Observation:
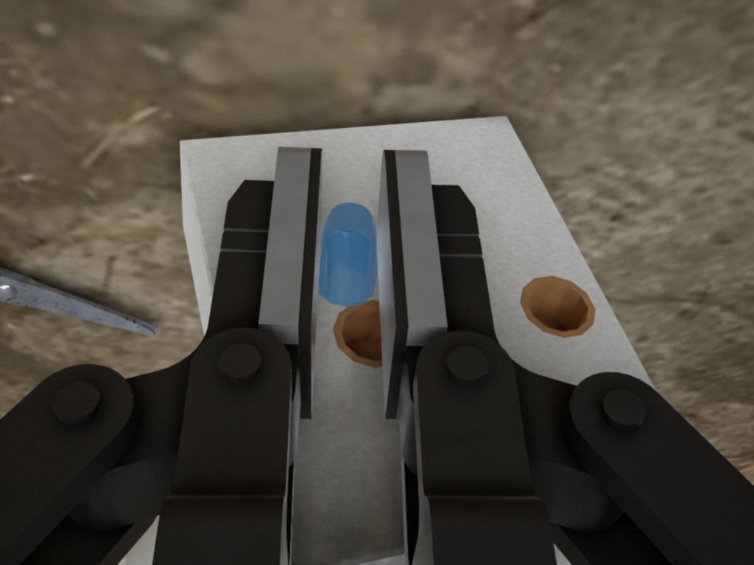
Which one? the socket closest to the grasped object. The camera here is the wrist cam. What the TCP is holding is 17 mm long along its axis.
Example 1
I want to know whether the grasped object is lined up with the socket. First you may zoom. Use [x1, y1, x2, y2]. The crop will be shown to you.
[230, 150, 500, 420]
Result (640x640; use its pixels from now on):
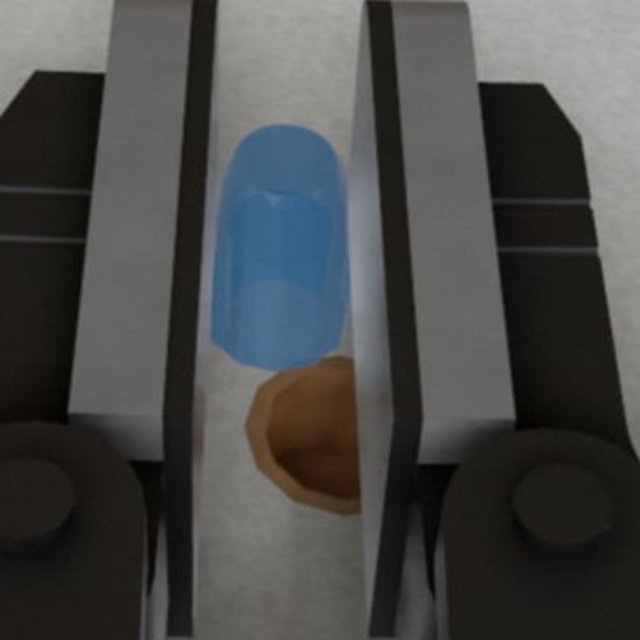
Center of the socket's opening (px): (342,433)
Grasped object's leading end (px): (276,318)
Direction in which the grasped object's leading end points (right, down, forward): [-0.07, 0.66, 0.75]

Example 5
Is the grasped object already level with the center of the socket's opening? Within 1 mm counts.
No
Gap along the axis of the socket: 6.8 mm
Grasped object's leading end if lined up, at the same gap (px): (355,381)
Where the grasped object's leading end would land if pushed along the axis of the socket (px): (266,371)
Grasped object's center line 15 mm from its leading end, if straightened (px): (301,186)

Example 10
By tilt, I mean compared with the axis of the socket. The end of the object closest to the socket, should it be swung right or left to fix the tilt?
It should be swung left.

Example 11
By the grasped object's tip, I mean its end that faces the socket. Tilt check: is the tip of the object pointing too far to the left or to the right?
right

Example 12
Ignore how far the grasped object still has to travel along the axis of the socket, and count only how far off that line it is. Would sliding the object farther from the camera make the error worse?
Yes

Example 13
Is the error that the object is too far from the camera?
Yes
